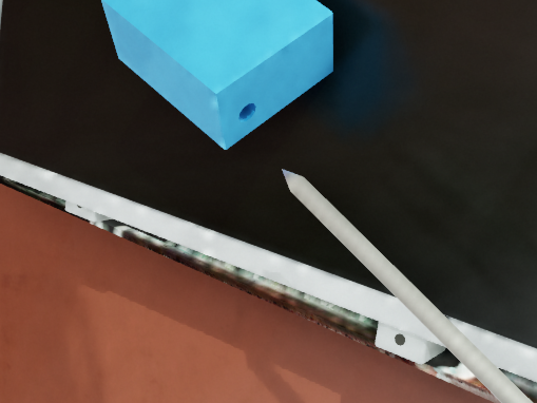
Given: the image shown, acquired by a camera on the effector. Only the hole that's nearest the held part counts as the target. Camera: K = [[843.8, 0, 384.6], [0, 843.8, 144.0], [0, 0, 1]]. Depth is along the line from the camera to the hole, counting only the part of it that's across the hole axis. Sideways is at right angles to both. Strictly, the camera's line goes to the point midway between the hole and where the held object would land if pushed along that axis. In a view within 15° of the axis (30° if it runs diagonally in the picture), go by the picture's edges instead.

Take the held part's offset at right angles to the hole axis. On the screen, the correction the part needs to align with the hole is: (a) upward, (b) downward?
(a) upward
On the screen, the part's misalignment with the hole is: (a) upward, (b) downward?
(b) downward
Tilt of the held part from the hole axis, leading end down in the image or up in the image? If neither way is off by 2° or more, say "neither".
up
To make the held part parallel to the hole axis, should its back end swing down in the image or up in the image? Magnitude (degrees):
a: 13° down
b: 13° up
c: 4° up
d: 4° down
c
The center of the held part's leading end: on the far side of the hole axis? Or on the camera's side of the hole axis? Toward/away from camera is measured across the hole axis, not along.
camera's side
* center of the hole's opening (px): [247, 112]
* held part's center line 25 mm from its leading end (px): [350, 237]
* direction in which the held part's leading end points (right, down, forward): [-0.69, -0.63, 0.37]
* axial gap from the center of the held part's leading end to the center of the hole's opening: 20 mm
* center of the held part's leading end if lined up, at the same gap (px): [302, 157]
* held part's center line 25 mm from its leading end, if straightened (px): [355, 230]
